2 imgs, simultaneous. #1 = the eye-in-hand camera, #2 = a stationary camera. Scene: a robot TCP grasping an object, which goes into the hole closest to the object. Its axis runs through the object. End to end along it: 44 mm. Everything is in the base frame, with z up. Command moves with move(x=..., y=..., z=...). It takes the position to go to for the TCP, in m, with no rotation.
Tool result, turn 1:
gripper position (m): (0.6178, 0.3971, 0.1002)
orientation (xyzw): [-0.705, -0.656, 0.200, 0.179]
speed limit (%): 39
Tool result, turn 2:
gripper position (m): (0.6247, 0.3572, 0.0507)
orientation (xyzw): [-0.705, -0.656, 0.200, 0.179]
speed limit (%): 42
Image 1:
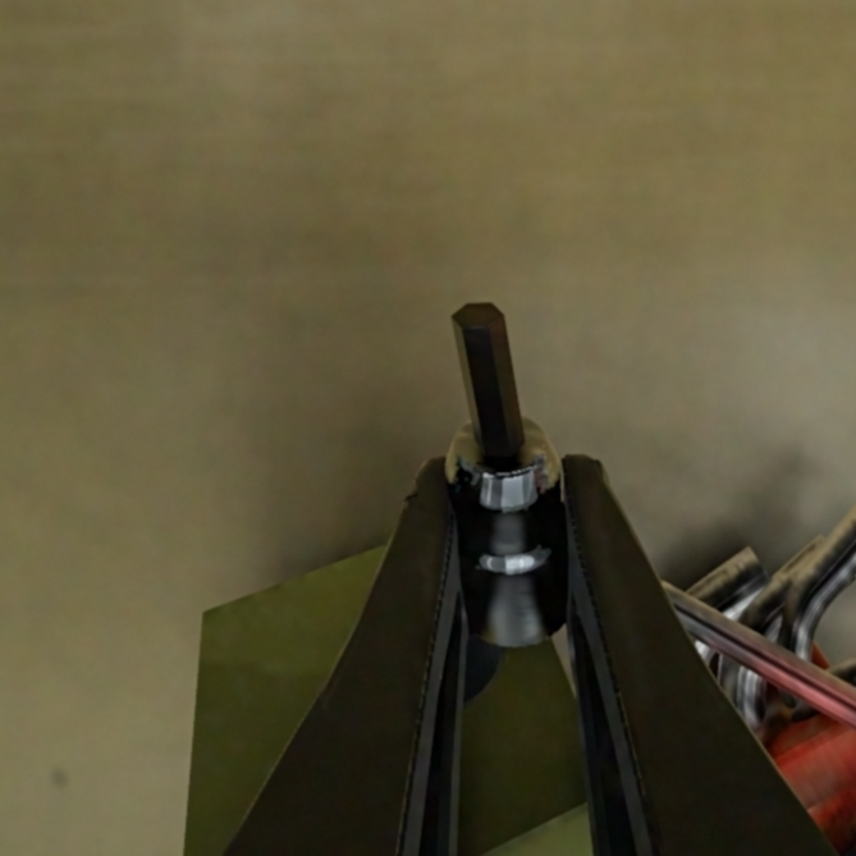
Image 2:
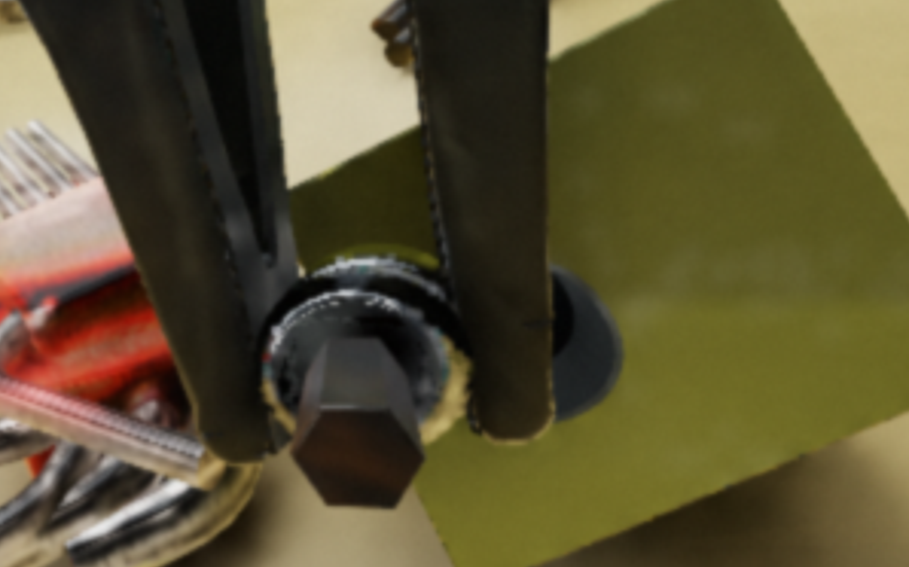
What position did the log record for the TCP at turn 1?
(0.6178, 0.3971, 0.1002)

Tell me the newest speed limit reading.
42%

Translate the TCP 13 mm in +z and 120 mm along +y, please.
move(x=0.6247, y=0.4772, z=0.0637)
